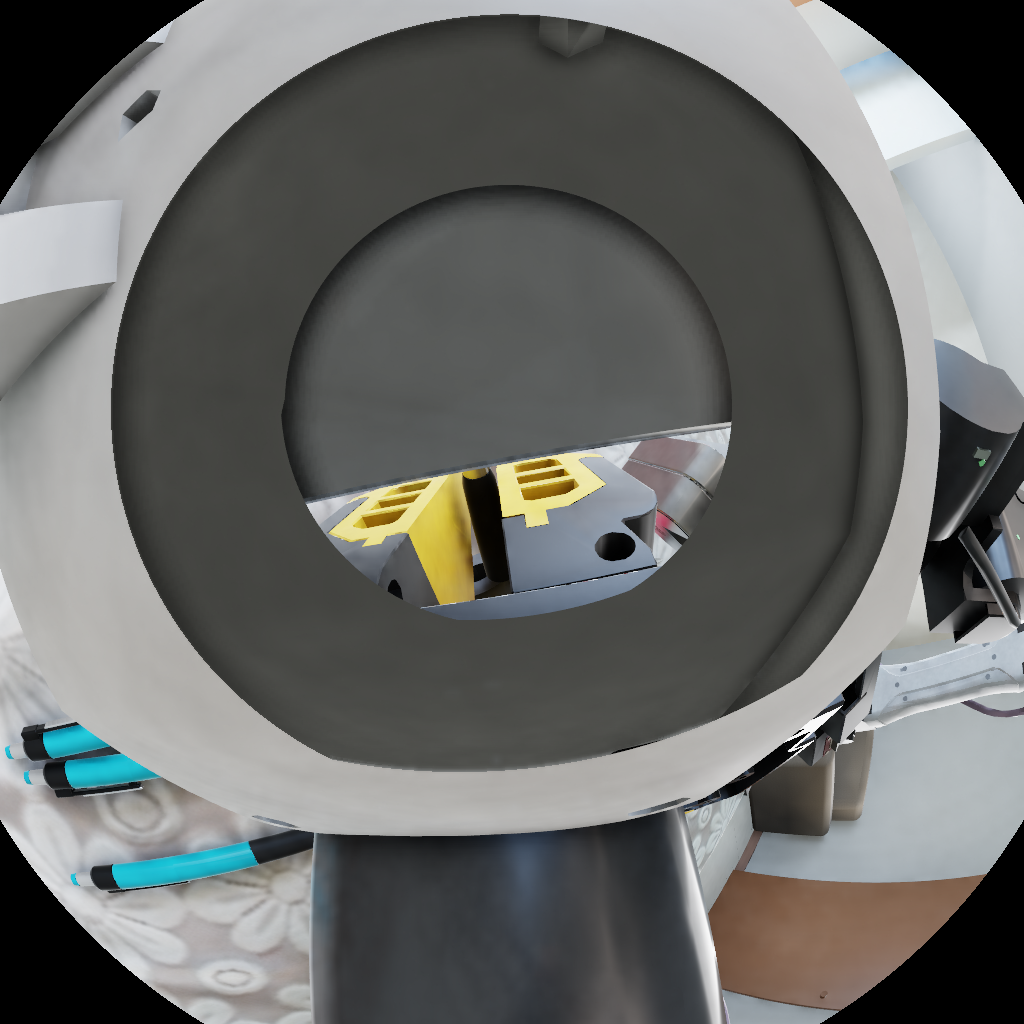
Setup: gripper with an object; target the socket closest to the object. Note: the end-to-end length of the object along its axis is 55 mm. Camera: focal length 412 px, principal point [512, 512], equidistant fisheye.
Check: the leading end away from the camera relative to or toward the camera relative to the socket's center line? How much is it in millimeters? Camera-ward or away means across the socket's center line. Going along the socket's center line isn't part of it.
9 mm toward

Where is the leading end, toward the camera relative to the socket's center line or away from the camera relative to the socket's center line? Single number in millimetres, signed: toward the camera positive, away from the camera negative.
9

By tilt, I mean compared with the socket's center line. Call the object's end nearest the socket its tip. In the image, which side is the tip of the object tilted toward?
Left

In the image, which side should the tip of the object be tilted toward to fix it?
Right

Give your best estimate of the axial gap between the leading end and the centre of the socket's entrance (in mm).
2

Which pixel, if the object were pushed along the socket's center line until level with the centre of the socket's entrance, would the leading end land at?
[503, 575]

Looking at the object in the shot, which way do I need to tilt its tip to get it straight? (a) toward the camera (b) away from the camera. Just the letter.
a

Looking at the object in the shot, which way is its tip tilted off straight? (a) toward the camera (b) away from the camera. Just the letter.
b

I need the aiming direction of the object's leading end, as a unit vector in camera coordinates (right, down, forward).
[0.15, 0.76, 0.63]

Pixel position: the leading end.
[500, 570]
